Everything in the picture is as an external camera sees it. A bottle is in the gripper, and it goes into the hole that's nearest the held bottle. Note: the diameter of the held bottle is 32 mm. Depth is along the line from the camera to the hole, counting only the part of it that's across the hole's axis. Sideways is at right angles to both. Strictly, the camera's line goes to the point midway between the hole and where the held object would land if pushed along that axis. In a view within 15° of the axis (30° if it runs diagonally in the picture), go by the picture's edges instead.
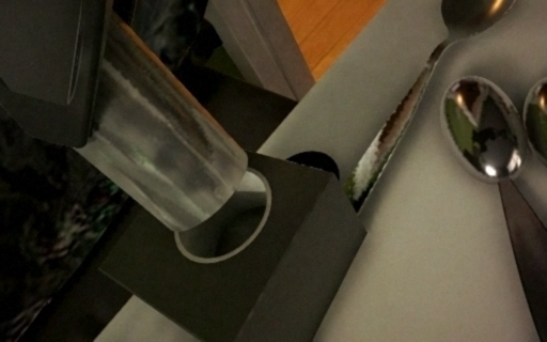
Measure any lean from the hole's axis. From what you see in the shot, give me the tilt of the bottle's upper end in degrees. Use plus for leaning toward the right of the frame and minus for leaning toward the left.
-2°
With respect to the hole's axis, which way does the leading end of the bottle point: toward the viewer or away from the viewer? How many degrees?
Toward, 17°
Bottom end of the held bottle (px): (206, 188)
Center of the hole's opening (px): (221, 211)
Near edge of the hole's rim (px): (248, 239)
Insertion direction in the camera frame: [0.42, 0.57, 0.71]
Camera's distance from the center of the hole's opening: 14.2 cm
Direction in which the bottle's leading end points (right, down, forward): [0.59, 0.65, 0.48]
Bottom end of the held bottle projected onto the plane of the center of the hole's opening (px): (226, 208)
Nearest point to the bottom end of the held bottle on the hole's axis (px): (201, 191)
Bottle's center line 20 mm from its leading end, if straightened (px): (167, 148)
